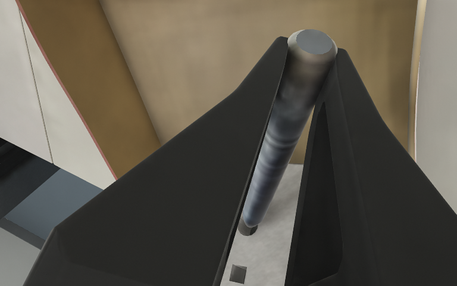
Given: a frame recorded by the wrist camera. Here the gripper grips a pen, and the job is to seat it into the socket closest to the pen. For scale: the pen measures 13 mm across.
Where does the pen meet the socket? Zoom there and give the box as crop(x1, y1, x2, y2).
crop(190, 180, 290, 280)
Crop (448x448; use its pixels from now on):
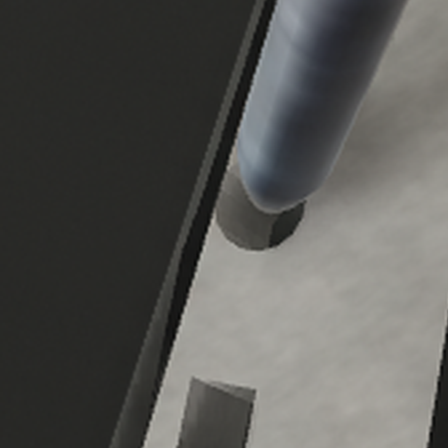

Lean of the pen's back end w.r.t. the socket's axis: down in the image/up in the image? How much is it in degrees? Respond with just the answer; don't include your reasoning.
Up, 1°

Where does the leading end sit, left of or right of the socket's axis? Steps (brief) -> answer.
Leading end at x=271, y=191, socket at x=259, y=201
Gap along the axis ≈ 1.8 mm
Pushed straight in, it lands at x=275, y=194
Its miss has a component of 16.2 px right
Scale that way ≈ 6.61 px/mm
Offset = 16.2 / 6.61 = 2.5 mm
Answer: Right

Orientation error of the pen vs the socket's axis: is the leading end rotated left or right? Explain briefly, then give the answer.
Leading end at x=271, y=191
50 mm back along its center line: x=319, y=54
If it were straight, that would be at x=123, y=74
The difference has a component of 181.7 px right
At about 8.23 px/mm, that's 181.7 / 8.23 = 22.1 mm
Its back end leans asin(22.1 / 50) = 26° that way, so its leading end points left
Answer: Left

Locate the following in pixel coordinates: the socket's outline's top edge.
x=258, y=153

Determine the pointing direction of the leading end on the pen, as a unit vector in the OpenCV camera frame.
[-0.05, 0.52, 0.86]

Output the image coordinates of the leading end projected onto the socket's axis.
x=255, y=198
